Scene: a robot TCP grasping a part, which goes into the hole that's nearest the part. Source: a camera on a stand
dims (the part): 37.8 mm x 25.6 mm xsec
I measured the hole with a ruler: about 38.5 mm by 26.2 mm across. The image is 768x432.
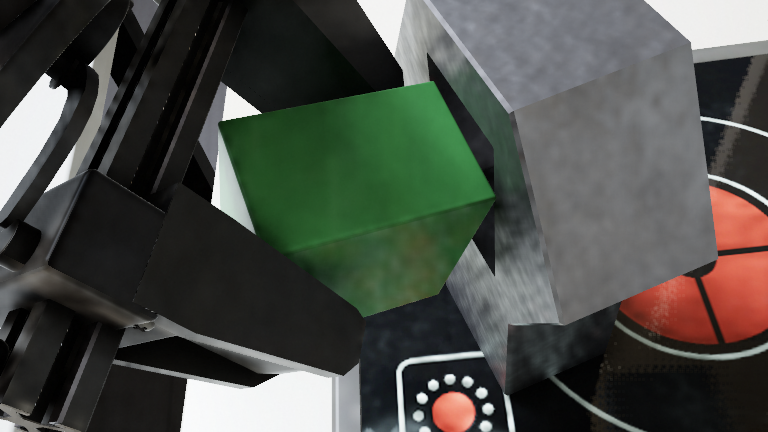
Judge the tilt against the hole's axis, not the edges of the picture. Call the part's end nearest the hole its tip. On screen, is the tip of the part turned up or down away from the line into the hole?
down
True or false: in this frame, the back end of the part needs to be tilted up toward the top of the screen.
False
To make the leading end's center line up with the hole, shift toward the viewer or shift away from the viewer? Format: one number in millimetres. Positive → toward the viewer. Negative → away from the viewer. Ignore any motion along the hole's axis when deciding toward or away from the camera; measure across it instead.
3.0
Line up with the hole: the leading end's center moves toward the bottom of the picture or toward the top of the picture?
up
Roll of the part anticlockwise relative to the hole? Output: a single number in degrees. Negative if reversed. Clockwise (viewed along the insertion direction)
-12
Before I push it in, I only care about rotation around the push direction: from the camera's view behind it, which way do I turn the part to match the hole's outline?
Counterclockwise
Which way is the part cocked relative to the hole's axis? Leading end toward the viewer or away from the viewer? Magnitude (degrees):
13° away
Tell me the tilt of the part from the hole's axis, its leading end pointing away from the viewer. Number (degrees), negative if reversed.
13
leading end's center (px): (437, 195)
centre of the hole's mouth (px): (462, 170)
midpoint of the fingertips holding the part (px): (350, 237)
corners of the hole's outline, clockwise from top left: (426, 51), (493, 147), (495, 277), (441, 186)
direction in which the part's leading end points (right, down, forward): [0.91, -0.23, 0.34]
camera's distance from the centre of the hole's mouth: 13.1 cm
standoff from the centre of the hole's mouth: 5.7 mm
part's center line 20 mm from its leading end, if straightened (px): (340, 234)
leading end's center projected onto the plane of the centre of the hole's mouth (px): (464, 184)
